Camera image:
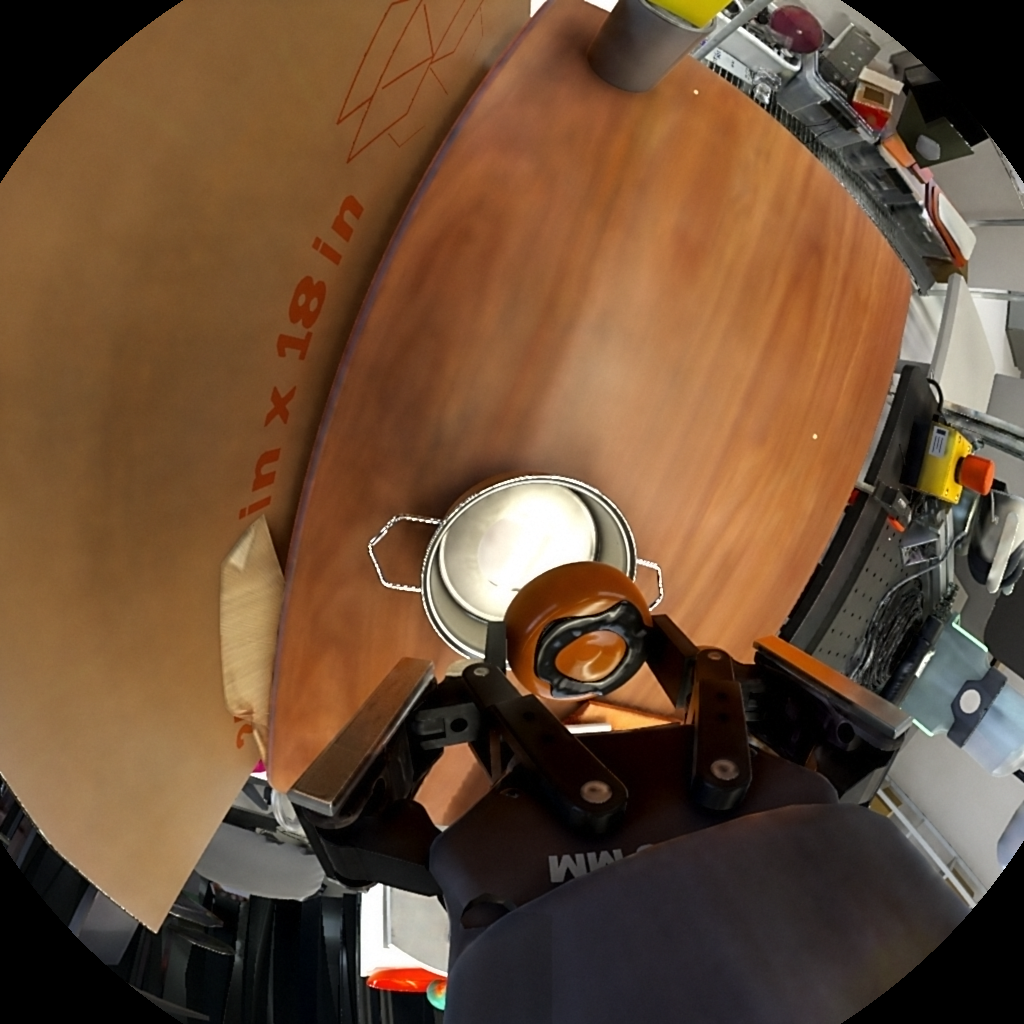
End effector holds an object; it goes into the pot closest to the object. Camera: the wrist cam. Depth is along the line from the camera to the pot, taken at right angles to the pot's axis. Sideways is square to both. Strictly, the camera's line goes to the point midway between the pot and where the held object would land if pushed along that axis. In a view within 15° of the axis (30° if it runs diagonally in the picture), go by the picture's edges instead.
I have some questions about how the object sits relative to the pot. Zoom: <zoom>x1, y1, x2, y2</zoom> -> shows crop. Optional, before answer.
<zoom>390, 360, 780, 750</zoom>
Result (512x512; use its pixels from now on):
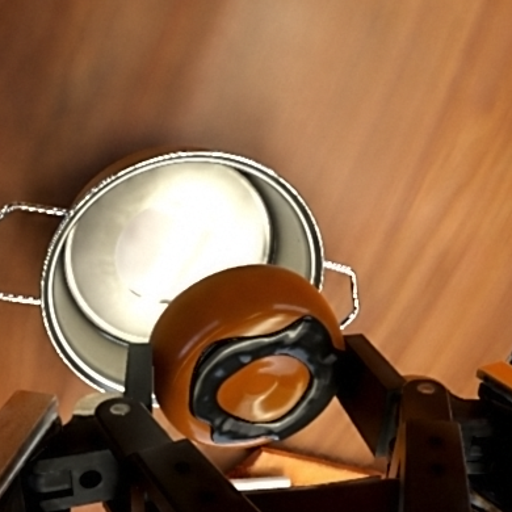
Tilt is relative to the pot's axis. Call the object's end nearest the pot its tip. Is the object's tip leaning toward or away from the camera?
It's leaning toward the camera.
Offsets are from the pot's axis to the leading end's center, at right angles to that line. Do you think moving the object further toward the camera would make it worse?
No
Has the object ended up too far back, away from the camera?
Yes
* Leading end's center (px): (235, 337)
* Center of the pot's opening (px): (189, 295)
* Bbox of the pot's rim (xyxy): [44, 155, 319, 403]
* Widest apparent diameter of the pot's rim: 284 px
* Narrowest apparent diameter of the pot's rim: 240 px
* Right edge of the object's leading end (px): (315, 299)
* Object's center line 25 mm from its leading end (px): (260, 389)
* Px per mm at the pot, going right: 3.0
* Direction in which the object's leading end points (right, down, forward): [-0.18, -0.40, 0.90]
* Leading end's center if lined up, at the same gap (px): (199, 319)
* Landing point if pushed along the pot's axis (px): (223, 312)
